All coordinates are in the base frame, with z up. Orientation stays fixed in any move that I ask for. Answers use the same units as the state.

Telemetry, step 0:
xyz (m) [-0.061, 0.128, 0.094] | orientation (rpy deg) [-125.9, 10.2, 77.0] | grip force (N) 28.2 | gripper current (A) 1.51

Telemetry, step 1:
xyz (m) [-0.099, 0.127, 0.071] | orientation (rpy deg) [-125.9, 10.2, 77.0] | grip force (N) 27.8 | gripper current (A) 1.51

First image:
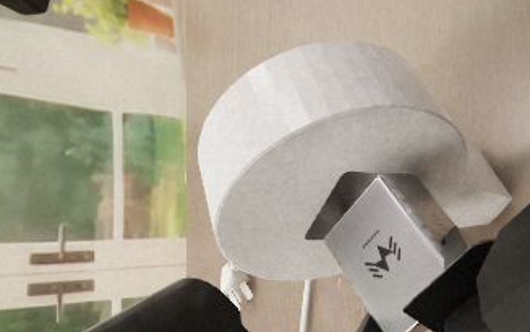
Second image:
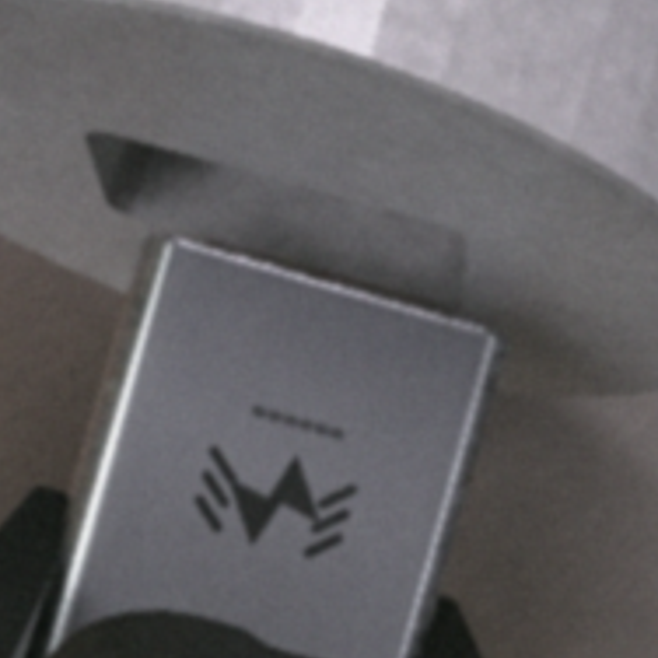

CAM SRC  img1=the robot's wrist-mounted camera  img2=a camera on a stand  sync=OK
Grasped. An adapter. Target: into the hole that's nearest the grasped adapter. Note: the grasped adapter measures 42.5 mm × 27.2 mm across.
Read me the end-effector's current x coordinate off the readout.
-0.099
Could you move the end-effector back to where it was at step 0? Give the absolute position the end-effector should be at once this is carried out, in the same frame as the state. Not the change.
[-0.061, 0.128, 0.094]
